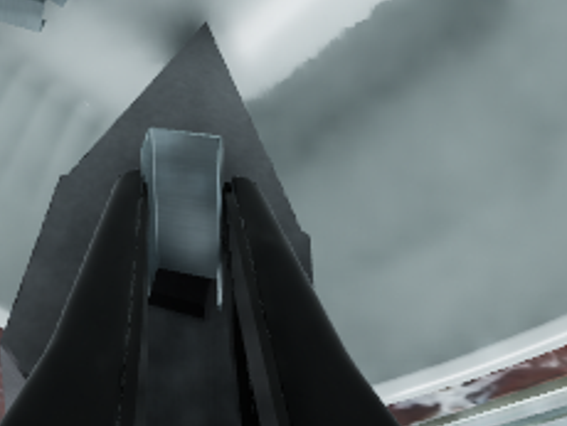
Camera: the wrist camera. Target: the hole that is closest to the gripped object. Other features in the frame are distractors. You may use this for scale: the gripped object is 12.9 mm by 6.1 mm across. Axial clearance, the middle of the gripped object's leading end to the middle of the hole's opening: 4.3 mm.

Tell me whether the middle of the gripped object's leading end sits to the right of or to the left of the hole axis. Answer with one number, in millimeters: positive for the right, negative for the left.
3.0

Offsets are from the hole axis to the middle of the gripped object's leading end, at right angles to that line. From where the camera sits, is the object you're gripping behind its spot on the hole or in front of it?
In front

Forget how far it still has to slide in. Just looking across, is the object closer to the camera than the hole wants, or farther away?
closer

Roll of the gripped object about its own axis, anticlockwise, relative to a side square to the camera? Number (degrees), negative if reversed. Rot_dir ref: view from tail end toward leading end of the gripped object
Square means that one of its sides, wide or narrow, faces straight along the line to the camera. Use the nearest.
-11

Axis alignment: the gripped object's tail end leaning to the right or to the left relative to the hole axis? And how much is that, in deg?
Left, 10°

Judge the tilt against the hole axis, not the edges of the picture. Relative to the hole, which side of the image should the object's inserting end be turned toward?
Left

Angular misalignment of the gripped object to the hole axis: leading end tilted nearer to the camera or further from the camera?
Nearer

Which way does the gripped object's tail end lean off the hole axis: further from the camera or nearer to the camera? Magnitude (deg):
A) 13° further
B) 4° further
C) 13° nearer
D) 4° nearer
A

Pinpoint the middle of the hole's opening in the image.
(170, 282)

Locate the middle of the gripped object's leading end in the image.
(186, 287)

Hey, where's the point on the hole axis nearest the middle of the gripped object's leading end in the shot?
(172, 269)

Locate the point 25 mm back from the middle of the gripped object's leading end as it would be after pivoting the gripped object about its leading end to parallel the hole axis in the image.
(204, 199)

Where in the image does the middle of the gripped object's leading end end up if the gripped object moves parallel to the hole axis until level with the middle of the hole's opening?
(184, 300)

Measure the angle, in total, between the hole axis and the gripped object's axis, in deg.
16°
